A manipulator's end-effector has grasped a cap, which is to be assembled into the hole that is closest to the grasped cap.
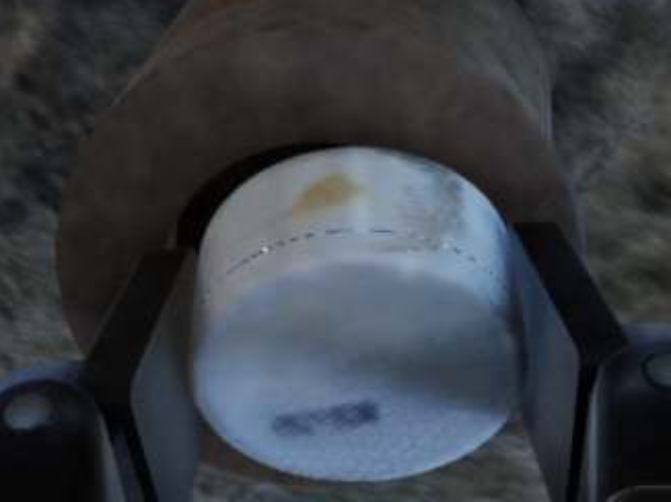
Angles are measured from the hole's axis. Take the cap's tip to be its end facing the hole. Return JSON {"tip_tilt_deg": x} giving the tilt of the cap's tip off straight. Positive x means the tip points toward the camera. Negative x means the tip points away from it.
{"tip_tilt_deg": 13}
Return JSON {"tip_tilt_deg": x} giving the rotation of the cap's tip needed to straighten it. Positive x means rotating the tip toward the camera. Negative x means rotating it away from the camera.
{"tip_tilt_deg": -13}
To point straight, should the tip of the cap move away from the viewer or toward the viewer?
away
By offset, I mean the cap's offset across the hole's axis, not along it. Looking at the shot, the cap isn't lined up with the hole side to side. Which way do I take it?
Left
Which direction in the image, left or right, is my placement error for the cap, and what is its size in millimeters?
Right, 5 mm
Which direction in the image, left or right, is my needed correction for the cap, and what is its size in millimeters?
Left, 5 mm
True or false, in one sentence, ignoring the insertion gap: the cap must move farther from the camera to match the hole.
True, it must move farther from the camera.
